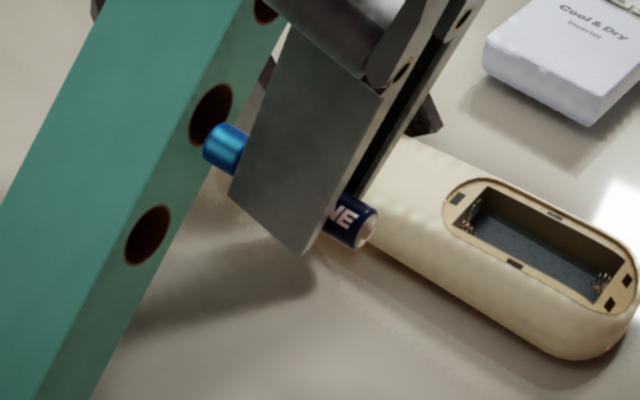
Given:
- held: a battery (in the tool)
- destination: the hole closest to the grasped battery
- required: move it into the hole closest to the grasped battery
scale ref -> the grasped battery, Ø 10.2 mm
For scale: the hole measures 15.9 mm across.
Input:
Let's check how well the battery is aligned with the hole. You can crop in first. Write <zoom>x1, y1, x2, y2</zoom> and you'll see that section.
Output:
<zoom>100, 50, 280, 230</zoom>
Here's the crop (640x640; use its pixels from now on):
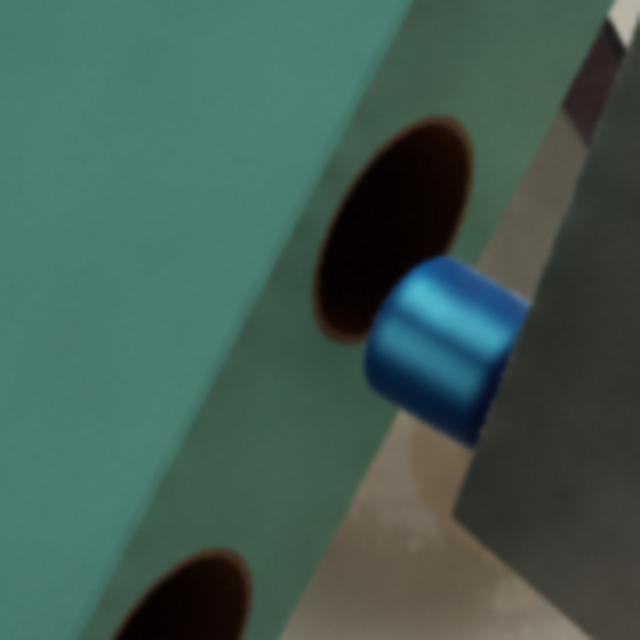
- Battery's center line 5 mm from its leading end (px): [466, 356]
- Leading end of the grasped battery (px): [407, 321]
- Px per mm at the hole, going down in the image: 14.7
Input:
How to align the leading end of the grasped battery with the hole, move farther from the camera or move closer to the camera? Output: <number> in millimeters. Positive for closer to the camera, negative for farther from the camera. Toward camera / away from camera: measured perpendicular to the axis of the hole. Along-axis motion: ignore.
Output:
-8.0
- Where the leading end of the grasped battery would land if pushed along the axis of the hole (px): [309, 265]
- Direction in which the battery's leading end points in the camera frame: [-0.80, -0.48, 0.36]
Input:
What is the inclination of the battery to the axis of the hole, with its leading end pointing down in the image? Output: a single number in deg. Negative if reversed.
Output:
-1
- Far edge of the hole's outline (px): [441, 258]
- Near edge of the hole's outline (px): [345, 201]
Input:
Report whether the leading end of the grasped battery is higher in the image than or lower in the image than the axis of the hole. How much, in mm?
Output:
Lower, 4.8 mm
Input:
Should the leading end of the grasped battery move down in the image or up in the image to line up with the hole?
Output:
Up
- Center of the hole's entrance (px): [394, 230]
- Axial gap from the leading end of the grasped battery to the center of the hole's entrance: 8.4 mm
